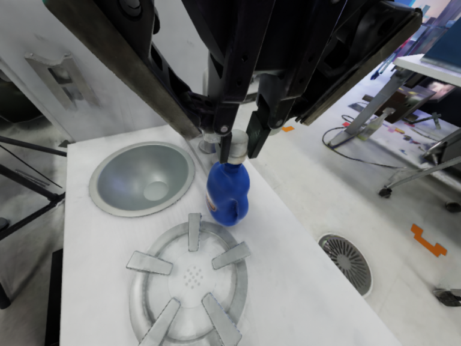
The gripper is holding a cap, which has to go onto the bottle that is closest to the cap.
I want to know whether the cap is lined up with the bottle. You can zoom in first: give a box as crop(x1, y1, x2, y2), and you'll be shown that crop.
crop(160, 120, 260, 220)
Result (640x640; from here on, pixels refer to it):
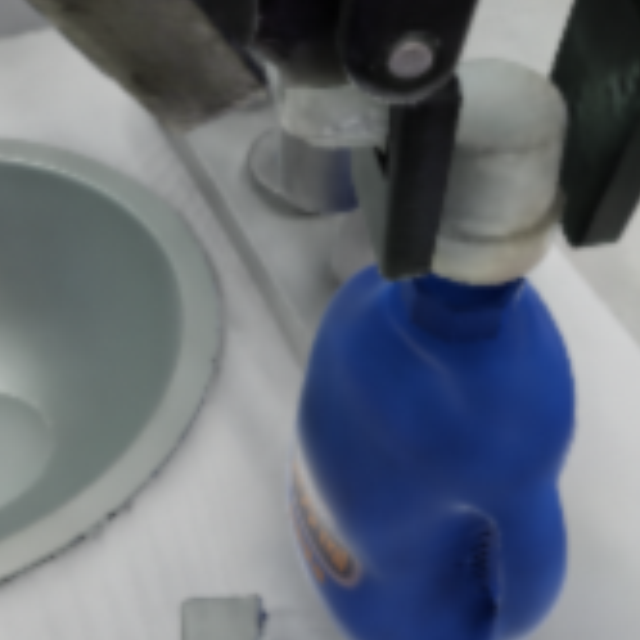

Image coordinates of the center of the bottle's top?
(465, 266)

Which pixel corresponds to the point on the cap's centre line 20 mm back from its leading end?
(494, 123)

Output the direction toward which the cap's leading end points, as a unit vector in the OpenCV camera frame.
[-0.12, 0.55, 0.82]

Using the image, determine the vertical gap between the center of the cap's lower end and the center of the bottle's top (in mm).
11 mm

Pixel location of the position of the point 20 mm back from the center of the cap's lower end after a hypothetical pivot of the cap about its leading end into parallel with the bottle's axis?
(496, 116)

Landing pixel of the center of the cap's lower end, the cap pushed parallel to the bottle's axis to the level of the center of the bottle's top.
(463, 268)

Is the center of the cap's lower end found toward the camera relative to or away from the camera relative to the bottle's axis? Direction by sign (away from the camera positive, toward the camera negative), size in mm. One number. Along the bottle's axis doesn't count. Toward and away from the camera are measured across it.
-1

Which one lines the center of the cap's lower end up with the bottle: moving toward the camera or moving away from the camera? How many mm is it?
away, 1 mm

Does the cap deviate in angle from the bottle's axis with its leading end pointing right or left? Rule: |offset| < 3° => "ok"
ok
